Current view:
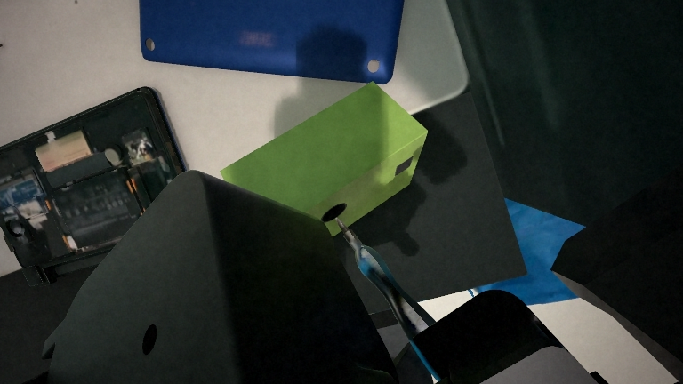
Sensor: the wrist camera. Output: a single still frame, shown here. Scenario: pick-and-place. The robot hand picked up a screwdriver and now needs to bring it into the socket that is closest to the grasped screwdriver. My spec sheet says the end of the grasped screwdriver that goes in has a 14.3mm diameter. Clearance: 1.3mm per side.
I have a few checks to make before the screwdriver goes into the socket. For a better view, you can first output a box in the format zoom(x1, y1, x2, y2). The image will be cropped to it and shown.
zoom(300, 180, 400, 280)
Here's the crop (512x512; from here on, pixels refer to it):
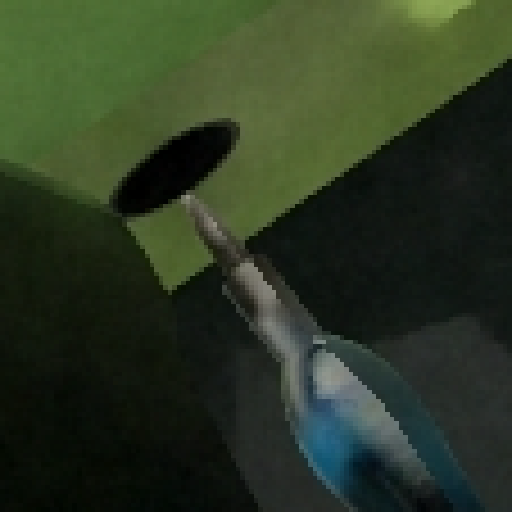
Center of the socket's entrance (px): [174, 171]
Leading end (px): [185, 195]
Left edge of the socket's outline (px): [116, 212]
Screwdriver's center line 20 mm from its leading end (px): [286, 329]
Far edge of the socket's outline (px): [187, 190]
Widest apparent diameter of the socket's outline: 142 px
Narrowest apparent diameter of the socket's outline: 49 px
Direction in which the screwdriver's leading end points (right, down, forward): [-0.59, -0.74, 0.31]
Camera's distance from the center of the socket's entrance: 14.5 cm
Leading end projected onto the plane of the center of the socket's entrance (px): [173, 178]
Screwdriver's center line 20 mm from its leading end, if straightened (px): [279, 330]
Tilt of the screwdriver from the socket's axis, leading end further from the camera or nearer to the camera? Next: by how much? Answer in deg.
5 deg nearer
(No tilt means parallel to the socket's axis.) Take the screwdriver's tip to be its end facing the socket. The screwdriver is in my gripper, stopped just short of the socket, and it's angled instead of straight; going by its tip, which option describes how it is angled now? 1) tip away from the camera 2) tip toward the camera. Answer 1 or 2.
2
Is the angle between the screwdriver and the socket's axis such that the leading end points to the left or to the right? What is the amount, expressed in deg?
2 deg left
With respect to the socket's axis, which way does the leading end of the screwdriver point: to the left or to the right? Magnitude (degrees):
2 deg left
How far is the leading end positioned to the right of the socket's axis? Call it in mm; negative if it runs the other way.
-1
